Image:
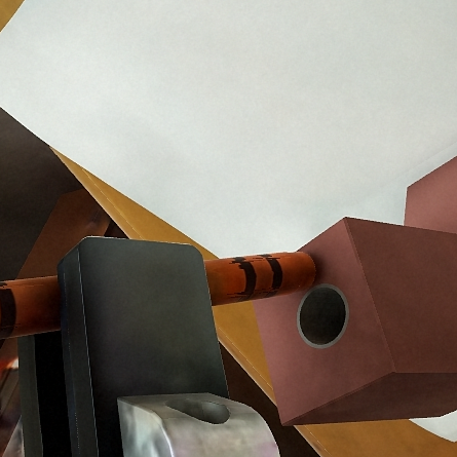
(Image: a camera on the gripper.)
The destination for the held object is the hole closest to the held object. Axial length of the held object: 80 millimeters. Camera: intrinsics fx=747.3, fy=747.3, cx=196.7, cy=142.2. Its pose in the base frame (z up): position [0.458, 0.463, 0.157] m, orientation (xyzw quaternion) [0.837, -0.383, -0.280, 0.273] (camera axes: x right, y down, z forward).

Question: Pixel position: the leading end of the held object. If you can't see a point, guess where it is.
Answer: (300,271)
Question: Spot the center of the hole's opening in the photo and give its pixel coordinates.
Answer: (321,315)
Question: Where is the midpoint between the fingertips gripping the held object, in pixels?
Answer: (106,274)
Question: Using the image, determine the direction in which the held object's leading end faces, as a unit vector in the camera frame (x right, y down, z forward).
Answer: [0.78, 0.01, 0.62]
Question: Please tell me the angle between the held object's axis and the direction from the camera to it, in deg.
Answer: 45°
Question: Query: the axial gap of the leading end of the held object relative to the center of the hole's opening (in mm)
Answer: 1 mm
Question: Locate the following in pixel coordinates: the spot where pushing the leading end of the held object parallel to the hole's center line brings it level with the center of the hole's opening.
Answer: (304,271)
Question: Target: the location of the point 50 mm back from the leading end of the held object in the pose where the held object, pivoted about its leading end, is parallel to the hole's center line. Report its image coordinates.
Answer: (63,249)
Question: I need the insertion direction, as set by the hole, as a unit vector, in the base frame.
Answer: [0.00, -0.88, -0.48]
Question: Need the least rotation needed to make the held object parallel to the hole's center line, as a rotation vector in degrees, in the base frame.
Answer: [-10, 0, 0]
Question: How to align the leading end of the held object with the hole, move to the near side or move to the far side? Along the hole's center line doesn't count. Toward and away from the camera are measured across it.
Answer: Near side
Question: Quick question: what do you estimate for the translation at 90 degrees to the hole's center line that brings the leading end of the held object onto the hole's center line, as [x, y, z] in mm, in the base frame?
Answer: [1.6, -4.6, 8.3]
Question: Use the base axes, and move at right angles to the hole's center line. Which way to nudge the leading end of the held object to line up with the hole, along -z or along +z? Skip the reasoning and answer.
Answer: +z
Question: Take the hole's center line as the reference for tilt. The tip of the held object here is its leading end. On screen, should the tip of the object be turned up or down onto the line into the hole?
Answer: down
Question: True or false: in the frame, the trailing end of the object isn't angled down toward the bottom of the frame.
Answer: False
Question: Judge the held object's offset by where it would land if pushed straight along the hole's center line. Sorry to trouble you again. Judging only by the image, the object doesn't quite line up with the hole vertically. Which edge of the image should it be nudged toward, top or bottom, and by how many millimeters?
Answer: Bottom, 8 mm
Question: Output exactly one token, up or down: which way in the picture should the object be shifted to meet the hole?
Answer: down
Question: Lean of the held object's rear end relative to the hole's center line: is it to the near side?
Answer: Yes
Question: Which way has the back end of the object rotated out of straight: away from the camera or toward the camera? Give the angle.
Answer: Toward the camera, 4°
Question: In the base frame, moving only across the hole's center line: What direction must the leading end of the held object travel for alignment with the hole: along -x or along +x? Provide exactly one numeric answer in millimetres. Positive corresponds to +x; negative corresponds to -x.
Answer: 2
